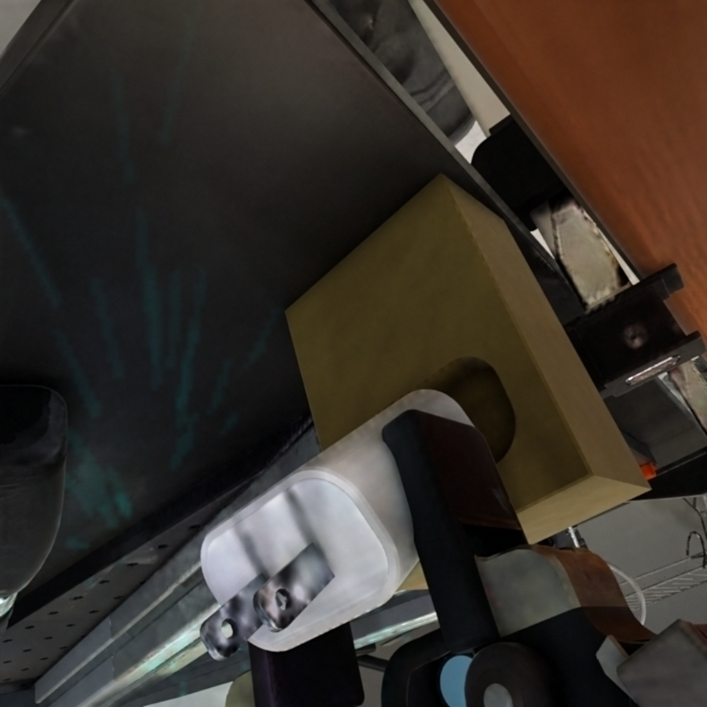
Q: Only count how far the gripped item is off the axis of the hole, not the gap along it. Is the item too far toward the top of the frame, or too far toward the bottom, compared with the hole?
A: Too far toward the bottom
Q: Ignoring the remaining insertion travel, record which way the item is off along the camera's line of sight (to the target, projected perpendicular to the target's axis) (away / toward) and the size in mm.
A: Toward, 2.3 mm
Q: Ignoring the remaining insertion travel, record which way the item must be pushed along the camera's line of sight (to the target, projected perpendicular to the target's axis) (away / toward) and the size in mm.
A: Away, 2.3 mm
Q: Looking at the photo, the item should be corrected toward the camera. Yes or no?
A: No
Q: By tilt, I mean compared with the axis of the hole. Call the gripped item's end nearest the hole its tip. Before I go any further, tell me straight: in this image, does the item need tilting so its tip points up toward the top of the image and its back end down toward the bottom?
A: No
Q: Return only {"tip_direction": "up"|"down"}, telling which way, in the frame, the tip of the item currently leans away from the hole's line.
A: {"tip_direction": "up"}
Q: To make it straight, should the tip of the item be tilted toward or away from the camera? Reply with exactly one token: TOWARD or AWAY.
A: TOWARD
